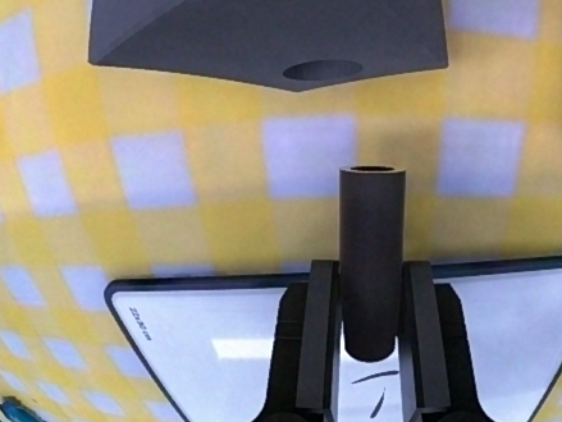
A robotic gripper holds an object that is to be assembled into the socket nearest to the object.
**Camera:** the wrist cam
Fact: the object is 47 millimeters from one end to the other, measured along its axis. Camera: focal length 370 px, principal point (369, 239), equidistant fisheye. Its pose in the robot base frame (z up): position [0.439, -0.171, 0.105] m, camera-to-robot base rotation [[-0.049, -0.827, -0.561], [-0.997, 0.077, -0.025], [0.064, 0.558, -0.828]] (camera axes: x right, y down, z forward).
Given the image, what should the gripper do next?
Tilt the object's tail end 4° right and 4° toward the camera, pivoting on its leading end. Move the object 0.92 cm left and 0.89 cm toward the camera. Then guide it straight in.
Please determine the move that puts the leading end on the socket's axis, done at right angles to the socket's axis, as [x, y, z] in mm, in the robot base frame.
[3.4, 9.1, 8.3]
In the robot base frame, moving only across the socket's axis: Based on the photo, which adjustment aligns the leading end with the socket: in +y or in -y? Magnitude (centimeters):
+y, 0.91 cm
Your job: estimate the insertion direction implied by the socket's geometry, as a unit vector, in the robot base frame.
[0.93, 0.00, -0.38]
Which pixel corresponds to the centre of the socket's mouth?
(322, 70)
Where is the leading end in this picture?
(372, 166)
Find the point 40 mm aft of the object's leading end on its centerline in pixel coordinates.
(370, 325)
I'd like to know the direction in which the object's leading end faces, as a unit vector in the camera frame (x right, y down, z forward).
[0.01, -0.96, -0.27]
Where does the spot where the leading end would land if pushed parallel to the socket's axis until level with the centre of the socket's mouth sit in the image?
(365, 77)
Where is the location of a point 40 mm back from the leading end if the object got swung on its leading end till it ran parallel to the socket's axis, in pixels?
(383, 329)
